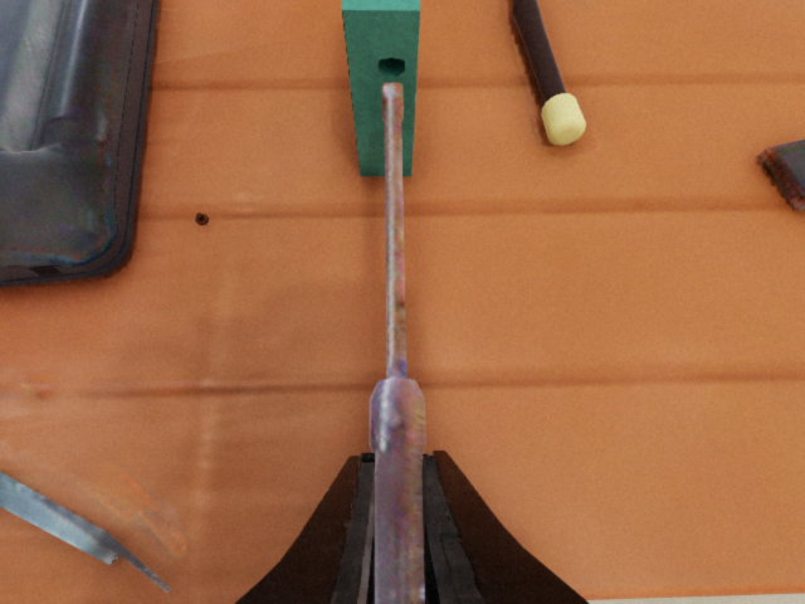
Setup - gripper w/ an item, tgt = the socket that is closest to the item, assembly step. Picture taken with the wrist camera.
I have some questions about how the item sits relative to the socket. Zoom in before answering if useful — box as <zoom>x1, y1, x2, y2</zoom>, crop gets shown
<zoom>310, 40, 490, 220</zoom>
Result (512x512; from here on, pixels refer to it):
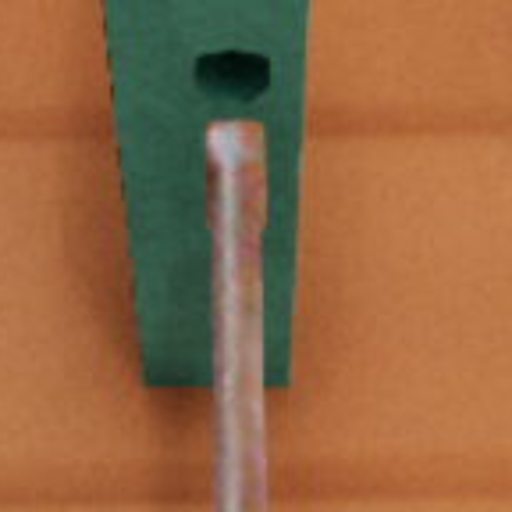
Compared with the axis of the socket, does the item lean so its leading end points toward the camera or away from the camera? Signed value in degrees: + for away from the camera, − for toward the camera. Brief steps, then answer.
If it were straight, the item would be seen about 42° from end-on
It's seen about 51° from end-on
Its rear end leans 51 - 42 = 9° away from the camera, so its leading end points toward the camera
So: -9
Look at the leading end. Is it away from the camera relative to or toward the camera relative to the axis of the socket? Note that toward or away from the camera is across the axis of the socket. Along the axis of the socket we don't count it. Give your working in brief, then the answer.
Leading end at [234, 127], socket at [232, 79]
Gap along the axis ≈ 7.6 mm
Pushed straight in, it lands at [234, 64]
Its miss has a component of 14.5 px toward the camera
Scale that way ≈ 9.46 px/mm
Offset = 14.5 / 9.46 = 1.5 mm
So: Toward
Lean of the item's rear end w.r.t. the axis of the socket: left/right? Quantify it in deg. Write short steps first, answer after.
Leading end at [234, 127]
30 mm back along its center line: [239, 439]
If it were straight, that would be at [234, 409]
The difference has a component of 4.5 px right
At about 12.31 px/mm, that's 4.5 / 12.31 = 0.4 mm
Its rear end leans asin(0.4 / 30) = 1° that way, so its leading end points left
So: 1° right
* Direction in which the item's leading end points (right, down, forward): [-0.02, -0.97, 0.24]
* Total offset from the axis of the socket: 1.6 mm
